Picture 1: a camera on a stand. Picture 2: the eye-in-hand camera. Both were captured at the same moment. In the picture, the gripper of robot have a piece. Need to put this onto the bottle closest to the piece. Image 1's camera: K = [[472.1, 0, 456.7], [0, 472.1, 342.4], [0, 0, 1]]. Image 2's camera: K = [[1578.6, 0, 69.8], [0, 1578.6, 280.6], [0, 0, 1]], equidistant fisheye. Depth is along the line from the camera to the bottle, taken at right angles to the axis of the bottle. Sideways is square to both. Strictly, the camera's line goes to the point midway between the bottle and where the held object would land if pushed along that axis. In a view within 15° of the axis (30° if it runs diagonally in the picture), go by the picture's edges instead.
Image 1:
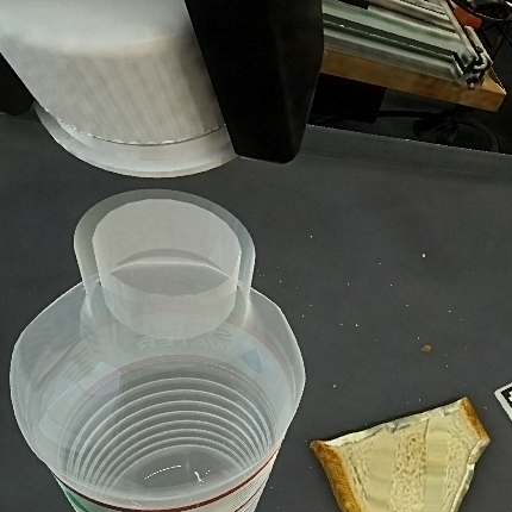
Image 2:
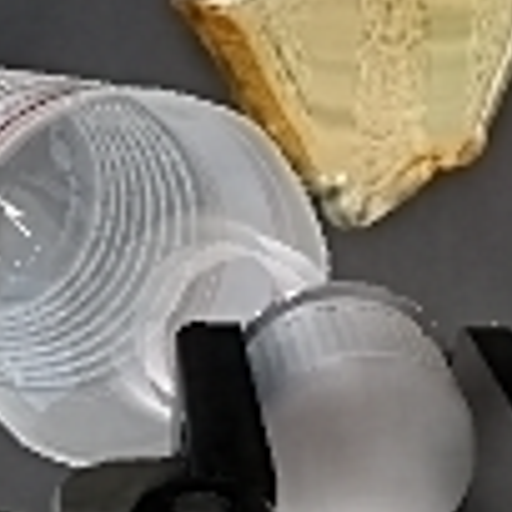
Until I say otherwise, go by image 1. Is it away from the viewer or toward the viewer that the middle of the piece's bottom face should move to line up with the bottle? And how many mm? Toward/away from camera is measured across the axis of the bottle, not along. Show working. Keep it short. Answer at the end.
Image 1: leading end at (164, 94), bottle at (171, 245)
Image 2: leading end at (334, 393), bottle at (244, 341)
Let g be the gap along the axis, d the offset away from image 1's camera, and s the offset to the right in image 1
s ≈ -0.2 mm
In image 1 it looks 19.0 mm out along the axis: 0.66 g + 0.75 d = 19.0
In image 2 it looks 11.5 mm out along the axis: 0.4 g - 0.69 d + 0.6 s = 11.5
Solving: g = 28.9 mm, d = -0.1 mm
Answer: 0.1 mm away

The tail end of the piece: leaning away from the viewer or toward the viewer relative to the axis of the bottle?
toward

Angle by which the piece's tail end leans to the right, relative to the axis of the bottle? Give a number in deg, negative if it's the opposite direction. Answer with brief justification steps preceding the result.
Leading end at (164, 94)
10 mm back along its center line: (130, 17)
If it were straight, that would be at (161, 13)
The difference has a component of 33.2 px to the left
At about 11.14 px/mm, that's 33.2 / 11.14 = 3.0 mm
Its tail end leans asin(3.0 / 10) = 17° that way, so its leading end points to the right
Answer: -17
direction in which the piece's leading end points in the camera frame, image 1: [-0.19, 0.36, 0.91]
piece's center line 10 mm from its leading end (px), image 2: (348, 435)
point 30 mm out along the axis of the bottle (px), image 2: (340, 394)
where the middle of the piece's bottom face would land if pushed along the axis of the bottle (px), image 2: (243, 343)
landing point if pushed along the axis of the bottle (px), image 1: (170, 245)

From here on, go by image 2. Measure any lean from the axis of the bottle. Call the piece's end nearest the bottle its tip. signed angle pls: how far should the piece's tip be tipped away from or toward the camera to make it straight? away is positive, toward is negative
-6°

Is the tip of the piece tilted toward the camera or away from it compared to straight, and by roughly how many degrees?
Away from the camera, 6°
